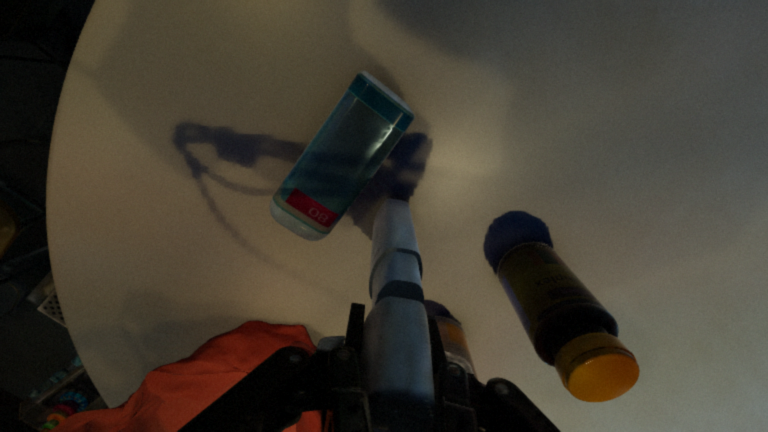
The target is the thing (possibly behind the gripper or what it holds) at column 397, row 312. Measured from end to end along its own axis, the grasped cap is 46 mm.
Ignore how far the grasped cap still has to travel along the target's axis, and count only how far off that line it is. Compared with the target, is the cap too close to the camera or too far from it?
Too far

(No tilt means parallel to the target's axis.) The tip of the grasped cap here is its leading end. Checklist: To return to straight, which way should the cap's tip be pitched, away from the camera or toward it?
The tip should be pitched 5° away from the camera.

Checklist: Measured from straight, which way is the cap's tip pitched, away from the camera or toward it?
The tip is pitched 5° toward the camera.

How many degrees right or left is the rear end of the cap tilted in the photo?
3° left.

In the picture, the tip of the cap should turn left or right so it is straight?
left

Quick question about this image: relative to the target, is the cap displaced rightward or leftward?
It's displaced leftward.
